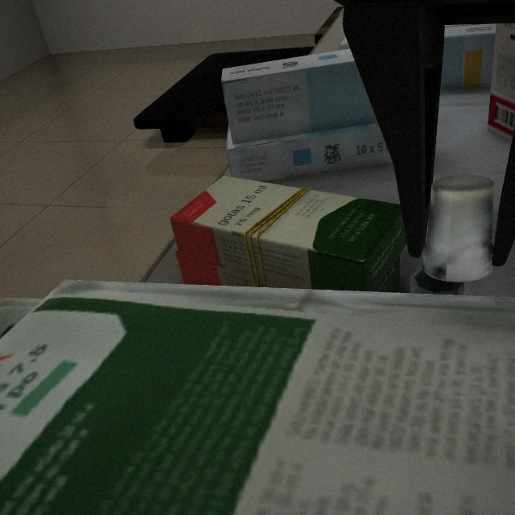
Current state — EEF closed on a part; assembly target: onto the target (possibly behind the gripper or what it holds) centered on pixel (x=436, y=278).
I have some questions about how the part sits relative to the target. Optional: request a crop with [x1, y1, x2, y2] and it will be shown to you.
[345, 140, 515, 310]
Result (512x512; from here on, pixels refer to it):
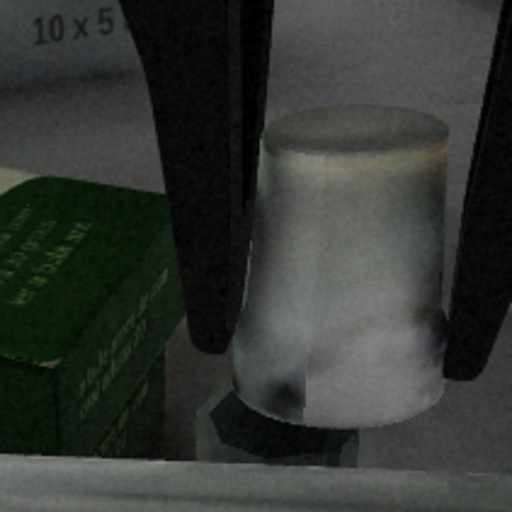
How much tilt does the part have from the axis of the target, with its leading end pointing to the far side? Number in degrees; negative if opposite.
-10
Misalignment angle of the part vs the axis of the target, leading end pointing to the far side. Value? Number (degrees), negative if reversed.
-10
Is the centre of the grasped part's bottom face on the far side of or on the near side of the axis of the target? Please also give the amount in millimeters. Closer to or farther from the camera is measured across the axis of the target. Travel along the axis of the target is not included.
near side, 0.3 mm
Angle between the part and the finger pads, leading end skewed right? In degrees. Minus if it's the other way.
2
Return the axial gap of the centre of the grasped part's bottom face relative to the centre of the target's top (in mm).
4.8 mm
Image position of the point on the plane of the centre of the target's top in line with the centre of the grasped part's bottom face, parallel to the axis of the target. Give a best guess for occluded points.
[334, 423]
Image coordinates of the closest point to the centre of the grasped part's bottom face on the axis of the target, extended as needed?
[277, 383]
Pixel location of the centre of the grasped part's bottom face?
[336, 388]
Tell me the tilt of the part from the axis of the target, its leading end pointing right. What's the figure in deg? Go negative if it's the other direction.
-1
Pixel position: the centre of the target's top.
[276, 418]
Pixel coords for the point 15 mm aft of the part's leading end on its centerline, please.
[345, 260]
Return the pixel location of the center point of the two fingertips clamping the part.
[334, 354]
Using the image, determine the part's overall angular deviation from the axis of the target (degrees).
10 deg
